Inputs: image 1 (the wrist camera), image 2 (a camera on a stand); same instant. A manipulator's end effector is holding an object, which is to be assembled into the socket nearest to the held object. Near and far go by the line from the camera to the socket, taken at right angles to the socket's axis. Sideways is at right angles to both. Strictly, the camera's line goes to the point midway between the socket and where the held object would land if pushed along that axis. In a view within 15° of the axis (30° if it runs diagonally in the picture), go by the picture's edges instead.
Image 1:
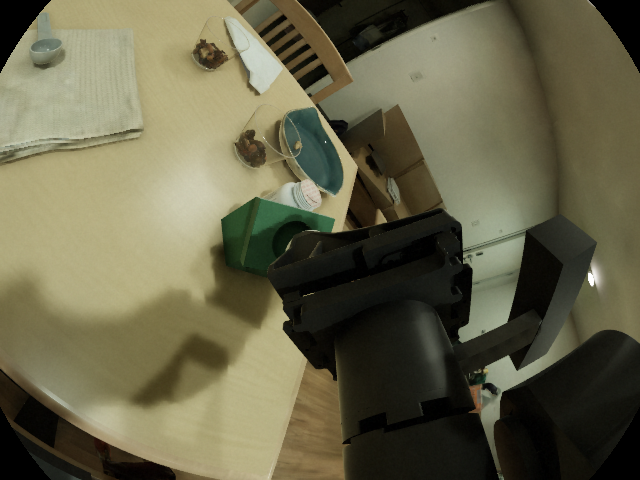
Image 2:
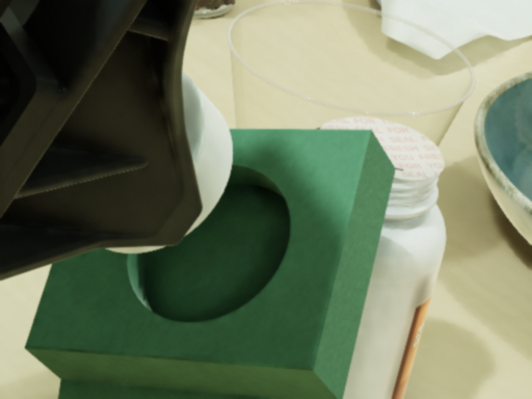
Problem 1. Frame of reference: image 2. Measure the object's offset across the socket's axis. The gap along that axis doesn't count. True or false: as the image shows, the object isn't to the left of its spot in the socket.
True
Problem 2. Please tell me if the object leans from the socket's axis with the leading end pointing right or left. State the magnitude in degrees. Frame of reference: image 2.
2 degrees right
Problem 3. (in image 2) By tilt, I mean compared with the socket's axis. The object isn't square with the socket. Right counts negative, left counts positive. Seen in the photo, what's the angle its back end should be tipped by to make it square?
-2°
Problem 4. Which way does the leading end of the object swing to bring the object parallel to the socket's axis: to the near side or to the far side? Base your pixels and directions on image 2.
near side
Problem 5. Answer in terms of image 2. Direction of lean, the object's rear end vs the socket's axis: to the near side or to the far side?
near side
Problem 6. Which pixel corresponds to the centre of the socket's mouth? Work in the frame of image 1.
(294, 243)
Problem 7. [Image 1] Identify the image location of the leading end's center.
(308, 253)
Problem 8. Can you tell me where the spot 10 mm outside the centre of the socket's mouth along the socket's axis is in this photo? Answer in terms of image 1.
(297, 246)
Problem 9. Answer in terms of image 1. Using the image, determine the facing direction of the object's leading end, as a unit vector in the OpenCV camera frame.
[-0.42, -0.33, 0.84]
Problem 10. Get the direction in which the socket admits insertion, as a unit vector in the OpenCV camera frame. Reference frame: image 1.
[-0.43, -0.26, 0.86]
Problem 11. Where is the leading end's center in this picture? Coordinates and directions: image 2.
(149, 170)
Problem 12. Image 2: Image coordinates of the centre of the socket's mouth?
(207, 241)
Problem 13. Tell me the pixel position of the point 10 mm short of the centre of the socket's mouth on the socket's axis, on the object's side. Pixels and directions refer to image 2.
(191, 223)
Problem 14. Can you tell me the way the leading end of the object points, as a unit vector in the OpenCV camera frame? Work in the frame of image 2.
[0.37, 0.42, 0.83]
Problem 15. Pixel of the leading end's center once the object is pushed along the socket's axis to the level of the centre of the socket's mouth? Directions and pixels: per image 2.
(208, 239)
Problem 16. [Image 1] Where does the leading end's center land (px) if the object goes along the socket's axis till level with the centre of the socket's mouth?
(294, 242)
